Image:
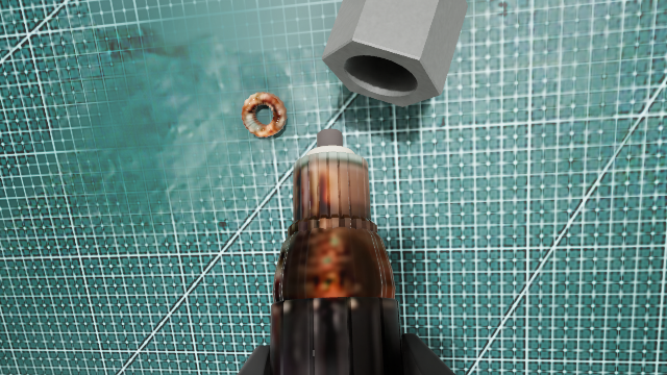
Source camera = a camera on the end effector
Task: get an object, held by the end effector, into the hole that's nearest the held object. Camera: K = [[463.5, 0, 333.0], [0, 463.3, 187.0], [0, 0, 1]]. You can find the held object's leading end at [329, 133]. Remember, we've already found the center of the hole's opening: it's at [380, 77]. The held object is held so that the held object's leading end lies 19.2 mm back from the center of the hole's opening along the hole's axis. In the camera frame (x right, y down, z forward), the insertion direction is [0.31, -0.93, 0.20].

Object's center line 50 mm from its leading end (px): [335, 333]
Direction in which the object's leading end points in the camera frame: [-0.03, -0.95, 0.31]
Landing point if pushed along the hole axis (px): [352, 69]
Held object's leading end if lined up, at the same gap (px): [358, 142]
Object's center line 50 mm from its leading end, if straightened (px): [263, 321]
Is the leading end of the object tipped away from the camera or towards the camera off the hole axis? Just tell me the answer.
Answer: Away
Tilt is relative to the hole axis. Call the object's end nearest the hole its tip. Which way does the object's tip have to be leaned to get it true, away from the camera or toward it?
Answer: Toward
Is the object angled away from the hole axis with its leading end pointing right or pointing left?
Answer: Left
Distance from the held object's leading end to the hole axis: 8.0 mm
